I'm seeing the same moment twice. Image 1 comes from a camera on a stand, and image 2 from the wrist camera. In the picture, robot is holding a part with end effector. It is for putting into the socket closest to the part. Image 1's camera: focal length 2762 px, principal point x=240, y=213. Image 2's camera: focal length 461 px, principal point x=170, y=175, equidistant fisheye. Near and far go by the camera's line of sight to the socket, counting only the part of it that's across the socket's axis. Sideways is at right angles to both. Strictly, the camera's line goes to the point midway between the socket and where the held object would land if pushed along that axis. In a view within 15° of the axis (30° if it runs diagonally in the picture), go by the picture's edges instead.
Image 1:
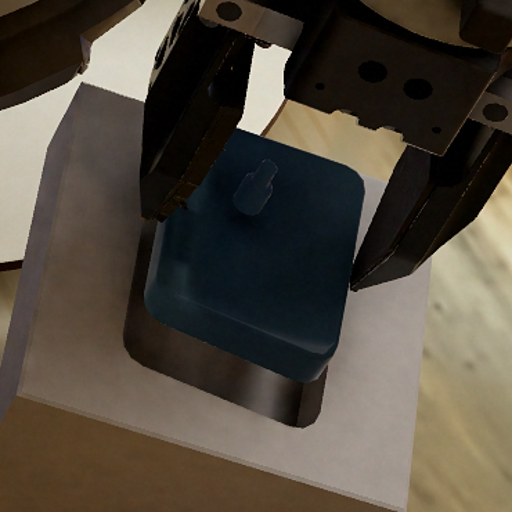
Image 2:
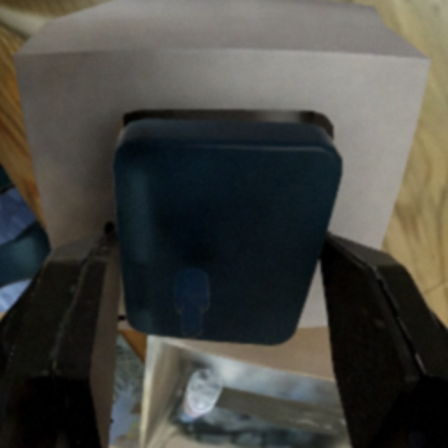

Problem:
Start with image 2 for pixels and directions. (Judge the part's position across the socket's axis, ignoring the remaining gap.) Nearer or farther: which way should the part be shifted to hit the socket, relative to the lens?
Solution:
Farther

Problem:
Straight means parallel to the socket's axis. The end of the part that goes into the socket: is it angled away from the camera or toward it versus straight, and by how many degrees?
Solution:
Away from the camera, 3°
